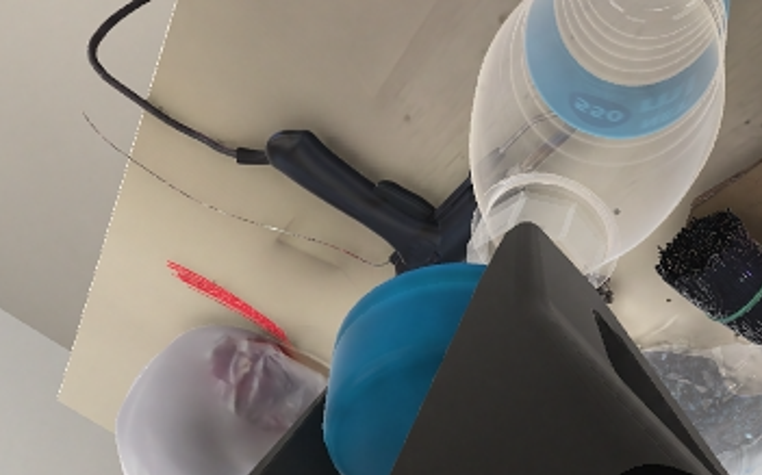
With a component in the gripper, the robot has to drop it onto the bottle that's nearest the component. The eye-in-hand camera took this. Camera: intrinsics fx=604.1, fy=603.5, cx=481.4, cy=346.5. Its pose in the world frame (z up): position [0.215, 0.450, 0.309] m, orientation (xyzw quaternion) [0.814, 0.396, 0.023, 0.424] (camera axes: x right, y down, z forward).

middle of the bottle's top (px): (528, 281)
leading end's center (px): (459, 362)
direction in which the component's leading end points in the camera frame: [-0.06, -0.68, 0.73]
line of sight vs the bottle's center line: 42.9°
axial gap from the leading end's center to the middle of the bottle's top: 38 mm
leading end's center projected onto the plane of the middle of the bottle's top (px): (529, 204)
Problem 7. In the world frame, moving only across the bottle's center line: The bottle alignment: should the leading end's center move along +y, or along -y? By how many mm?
-y, 12 mm
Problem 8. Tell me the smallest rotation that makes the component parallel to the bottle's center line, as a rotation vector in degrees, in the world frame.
[18, -12, 0]
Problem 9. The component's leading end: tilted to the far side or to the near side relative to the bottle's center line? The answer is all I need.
far side
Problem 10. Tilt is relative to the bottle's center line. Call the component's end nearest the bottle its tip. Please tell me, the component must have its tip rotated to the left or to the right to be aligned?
To the right.
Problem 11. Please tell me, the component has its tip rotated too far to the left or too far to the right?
Too far to the left.
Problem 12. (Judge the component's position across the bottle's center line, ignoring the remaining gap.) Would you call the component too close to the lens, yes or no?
Yes
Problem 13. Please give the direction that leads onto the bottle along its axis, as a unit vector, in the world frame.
[0.00, 0.00, -1.00]
